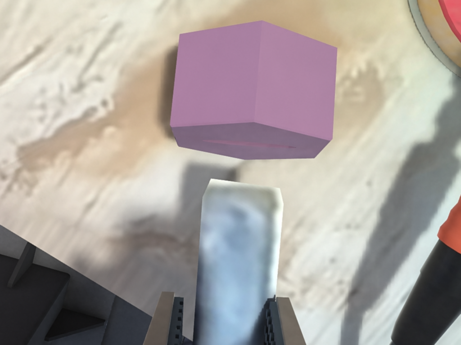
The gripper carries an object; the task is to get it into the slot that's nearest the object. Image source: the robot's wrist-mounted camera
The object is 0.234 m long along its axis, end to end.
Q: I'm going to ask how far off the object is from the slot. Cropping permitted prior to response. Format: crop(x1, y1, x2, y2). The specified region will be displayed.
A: crop(100, 75, 370, 345)
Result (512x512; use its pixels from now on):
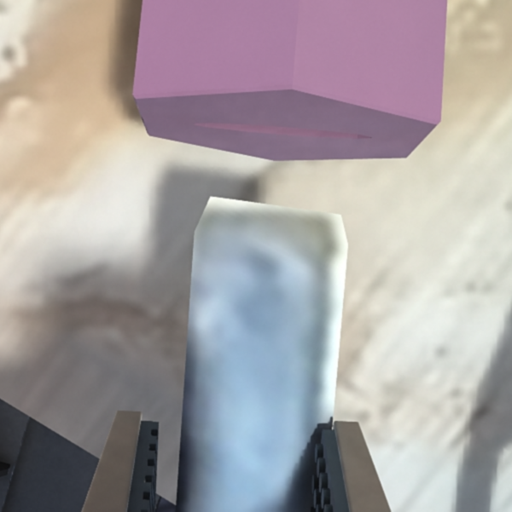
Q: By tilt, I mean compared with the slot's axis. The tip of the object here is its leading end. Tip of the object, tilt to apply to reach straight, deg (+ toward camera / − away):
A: -5°
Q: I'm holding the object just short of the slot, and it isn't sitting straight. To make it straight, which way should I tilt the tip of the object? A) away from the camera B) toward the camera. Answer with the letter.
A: A
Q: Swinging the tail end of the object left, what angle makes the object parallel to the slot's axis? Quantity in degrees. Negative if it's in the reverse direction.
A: -1
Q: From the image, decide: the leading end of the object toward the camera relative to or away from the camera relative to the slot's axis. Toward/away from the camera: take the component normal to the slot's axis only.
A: toward
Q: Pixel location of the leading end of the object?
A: (275, 203)
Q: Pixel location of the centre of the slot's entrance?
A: (281, 130)
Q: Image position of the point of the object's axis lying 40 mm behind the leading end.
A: (251, 432)
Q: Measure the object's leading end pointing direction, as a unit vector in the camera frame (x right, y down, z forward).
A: [0.11, -0.99, 0.08]
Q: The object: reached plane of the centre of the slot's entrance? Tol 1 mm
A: no
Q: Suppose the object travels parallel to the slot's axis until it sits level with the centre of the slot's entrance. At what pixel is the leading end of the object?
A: (281, 127)
